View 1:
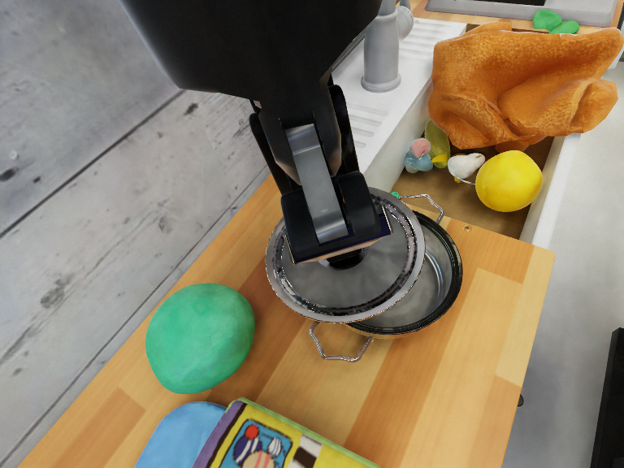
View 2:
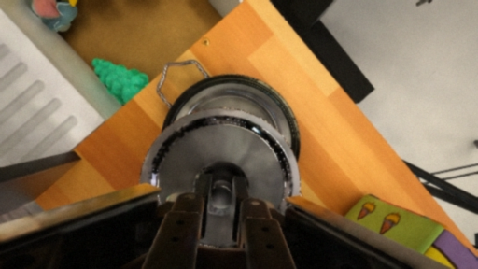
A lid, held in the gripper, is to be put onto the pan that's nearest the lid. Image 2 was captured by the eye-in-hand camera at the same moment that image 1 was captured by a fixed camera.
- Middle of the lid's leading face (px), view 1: (342, 248)
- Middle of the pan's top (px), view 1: (383, 261)
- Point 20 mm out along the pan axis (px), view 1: (383, 245)
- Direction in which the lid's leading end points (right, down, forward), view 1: [0.23, 0.56, 0.79]
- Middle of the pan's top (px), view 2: (231, 144)
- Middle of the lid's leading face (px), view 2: (221, 186)
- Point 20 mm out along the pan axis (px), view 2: (233, 147)
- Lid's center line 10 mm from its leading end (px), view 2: (221, 191)
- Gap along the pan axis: 19.5 mm
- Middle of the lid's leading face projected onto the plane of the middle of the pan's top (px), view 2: (221, 179)
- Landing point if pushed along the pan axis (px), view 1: (344, 264)
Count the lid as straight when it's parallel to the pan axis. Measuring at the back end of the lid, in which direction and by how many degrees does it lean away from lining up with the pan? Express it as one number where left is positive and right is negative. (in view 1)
+5.2°
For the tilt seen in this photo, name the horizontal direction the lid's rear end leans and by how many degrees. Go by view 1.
Left, 5.2°
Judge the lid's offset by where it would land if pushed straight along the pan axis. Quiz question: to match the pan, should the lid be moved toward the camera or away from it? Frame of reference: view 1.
Away from it
